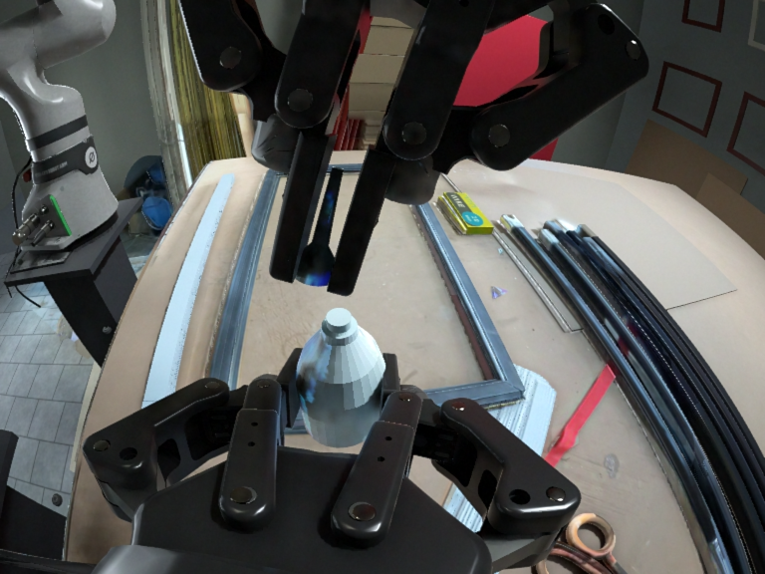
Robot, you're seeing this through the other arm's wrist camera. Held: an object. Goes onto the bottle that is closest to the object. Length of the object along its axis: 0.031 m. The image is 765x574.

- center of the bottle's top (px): (338, 316)
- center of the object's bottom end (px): (313, 274)
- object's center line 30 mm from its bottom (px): (336, 172)
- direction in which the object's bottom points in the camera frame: [-0.27, 0.85, 0.45]
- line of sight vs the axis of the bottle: 44°
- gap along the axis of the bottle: 25 mm
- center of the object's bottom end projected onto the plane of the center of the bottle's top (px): (319, 332)
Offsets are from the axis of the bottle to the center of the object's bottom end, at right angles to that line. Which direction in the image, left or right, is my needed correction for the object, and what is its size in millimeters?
Right, 7 mm
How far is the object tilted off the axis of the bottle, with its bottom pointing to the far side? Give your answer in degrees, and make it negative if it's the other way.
-11
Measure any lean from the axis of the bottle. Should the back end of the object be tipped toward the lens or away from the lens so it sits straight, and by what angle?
Toward the lens, 11°
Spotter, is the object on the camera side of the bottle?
Yes
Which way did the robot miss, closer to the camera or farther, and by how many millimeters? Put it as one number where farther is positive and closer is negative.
-7 mm
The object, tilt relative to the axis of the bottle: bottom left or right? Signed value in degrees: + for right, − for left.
-14
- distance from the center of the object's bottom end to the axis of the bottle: 10 mm
